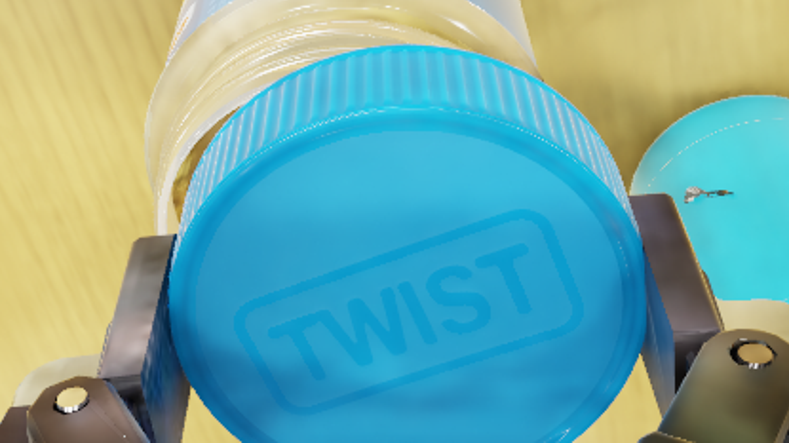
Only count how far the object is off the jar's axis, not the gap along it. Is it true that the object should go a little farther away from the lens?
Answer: Yes

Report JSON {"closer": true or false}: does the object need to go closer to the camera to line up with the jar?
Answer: {"closer": false}

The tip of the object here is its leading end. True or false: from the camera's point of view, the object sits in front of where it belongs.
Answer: True

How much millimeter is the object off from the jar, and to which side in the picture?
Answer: 8.8 mm to the right

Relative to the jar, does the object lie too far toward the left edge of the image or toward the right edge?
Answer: It lies too far toward the right edge.

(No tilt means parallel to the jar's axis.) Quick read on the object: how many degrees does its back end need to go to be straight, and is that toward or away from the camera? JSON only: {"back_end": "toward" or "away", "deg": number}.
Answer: {"back_end": "away", "deg": 4}

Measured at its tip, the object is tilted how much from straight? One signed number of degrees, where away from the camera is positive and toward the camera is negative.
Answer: +4°
